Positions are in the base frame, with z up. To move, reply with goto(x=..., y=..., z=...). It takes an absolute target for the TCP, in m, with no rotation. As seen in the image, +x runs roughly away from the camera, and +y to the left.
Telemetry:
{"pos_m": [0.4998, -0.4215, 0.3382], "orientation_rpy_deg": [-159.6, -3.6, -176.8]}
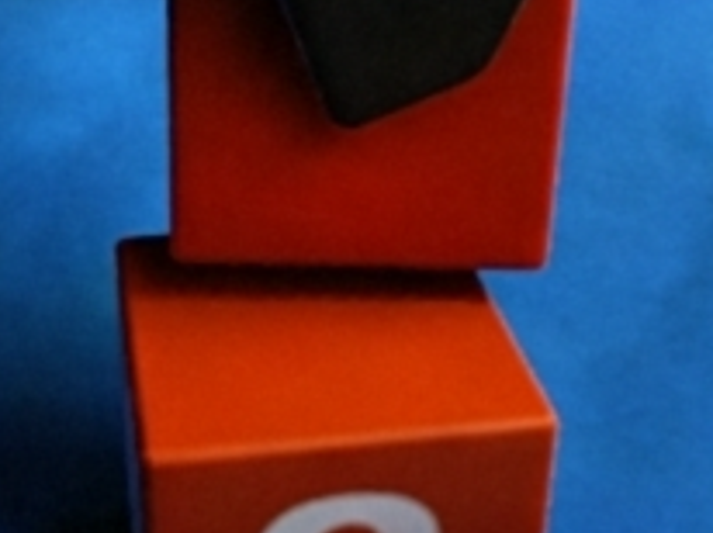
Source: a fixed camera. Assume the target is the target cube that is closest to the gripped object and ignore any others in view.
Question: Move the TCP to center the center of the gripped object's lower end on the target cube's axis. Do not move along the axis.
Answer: goto(x=0.4835, y=-0.4160, z=0.3382)
